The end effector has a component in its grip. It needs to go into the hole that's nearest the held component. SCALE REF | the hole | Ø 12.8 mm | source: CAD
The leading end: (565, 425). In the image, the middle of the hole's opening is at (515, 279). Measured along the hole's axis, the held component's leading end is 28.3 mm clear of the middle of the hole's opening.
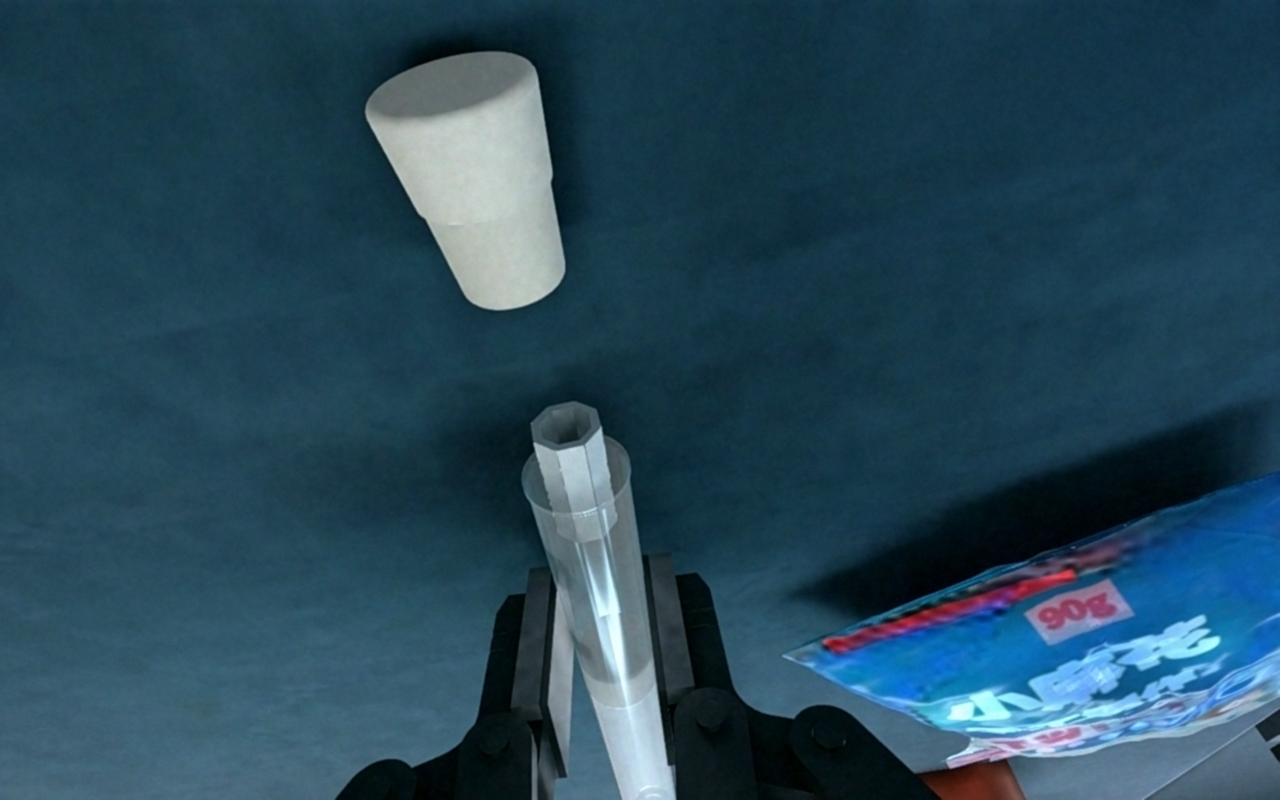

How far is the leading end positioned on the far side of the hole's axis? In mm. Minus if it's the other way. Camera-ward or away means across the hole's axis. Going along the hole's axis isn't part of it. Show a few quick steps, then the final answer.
Leading end at (565, 425), hole at (515, 279)
Gap along the axis ≈ 28.3 mm
Pushed straight in, it lands at (519, 289)
Its miss has a component of 10.7 px nearer to the camera
Scale that way ≈ 4.0 px/mm
Offset = 10.7 / 4.0 = 2.7 mm
Final answer: -2.7

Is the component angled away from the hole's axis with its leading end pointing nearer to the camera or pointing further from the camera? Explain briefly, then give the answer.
Leading end at (565, 425)
50 mm back along its center line: (603, 592)
If it were straight, that would be at (615, 574)
The difference has a component of 13.2 px nearer to the camera
At about 4.03 px/mm, that's 13.2 / 4.03 = 3.3 mm
Its tail end leans asin(3.3 / 50) = 4° that way, so its leading end points further from the camera
Final answer: further

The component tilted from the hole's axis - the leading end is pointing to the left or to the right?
right
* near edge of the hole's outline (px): (524, 304)
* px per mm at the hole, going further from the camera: 3.9
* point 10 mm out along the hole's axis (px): (533, 333)
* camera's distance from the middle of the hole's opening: 9.7 cm
